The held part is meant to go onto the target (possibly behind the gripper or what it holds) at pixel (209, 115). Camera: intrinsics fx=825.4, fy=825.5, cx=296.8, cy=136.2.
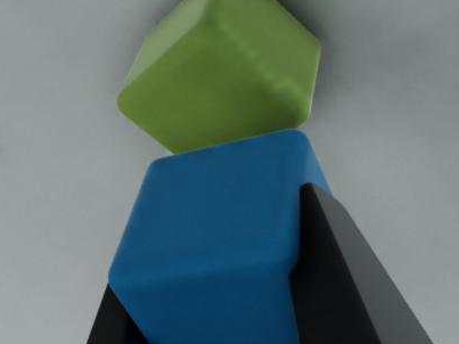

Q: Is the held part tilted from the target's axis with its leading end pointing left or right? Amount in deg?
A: 1° left
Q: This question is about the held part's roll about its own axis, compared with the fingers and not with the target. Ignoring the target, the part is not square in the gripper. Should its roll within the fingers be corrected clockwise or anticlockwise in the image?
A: Anticlockwise
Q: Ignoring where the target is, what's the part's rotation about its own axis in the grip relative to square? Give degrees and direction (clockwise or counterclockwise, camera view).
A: 12° clockwise
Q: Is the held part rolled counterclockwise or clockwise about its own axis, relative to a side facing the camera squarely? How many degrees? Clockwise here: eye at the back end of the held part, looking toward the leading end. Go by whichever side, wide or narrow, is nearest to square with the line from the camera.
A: 30° counterclockwise
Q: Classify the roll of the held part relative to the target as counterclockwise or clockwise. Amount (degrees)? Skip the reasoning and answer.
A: 25° clockwise
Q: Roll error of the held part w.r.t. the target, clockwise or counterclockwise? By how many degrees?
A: 25° clockwise
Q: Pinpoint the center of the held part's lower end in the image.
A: (253, 198)
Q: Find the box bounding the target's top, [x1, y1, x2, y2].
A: [110, 27, 310, 191]
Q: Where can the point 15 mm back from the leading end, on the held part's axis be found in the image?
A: (239, 267)
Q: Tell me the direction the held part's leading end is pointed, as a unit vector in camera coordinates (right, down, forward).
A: [0.10, -0.61, 0.79]
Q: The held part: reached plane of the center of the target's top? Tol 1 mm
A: no
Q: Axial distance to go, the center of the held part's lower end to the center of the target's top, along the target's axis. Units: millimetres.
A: 18.3 mm
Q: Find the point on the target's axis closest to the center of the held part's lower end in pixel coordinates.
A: (187, 183)
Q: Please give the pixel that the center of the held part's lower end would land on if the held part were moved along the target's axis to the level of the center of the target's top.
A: (269, 129)
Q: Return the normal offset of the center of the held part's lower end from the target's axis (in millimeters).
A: 10.8
